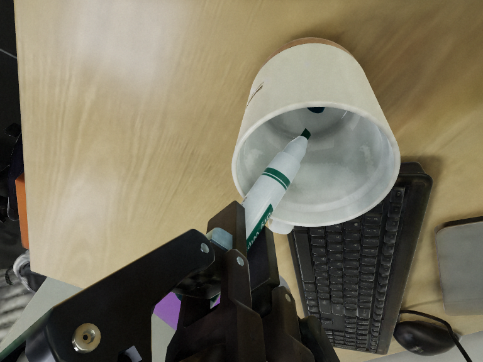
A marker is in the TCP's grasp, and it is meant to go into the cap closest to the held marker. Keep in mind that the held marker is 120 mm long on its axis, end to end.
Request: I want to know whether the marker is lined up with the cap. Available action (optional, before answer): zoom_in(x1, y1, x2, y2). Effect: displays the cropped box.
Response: zoom_in(250, 80, 350, 180)
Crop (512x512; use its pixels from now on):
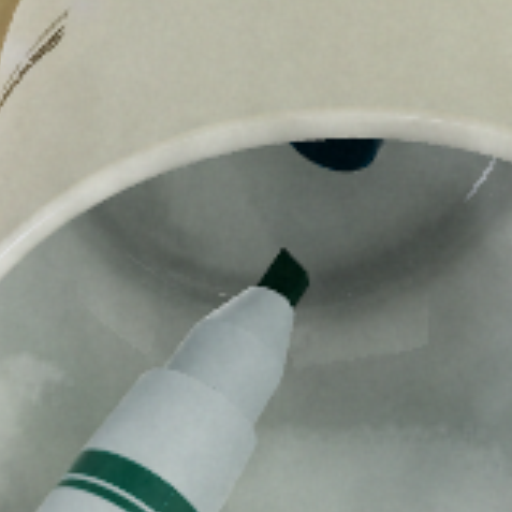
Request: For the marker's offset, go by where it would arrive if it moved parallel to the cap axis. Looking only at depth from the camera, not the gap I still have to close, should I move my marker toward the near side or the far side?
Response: Toward the far side.
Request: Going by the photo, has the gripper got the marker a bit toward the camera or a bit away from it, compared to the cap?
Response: A bit toward the camera, 5 mm.
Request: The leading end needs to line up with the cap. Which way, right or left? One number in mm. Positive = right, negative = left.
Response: -5
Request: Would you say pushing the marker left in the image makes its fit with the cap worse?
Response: No
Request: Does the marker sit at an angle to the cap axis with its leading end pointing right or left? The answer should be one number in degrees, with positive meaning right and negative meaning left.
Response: 1
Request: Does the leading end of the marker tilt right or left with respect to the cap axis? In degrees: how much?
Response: Right, 1°
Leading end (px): [294, 256]
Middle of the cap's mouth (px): [327, 132]
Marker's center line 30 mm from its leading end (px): [166, 445]
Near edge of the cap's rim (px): [346, 103]
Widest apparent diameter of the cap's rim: 101 px
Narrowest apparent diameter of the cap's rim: 66 px
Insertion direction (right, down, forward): [0.54, -0.78, 0.31]
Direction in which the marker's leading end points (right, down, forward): [0.56, -0.78, 0.28]
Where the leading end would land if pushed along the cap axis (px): [374, 132]
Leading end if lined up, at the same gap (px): [247, 253]
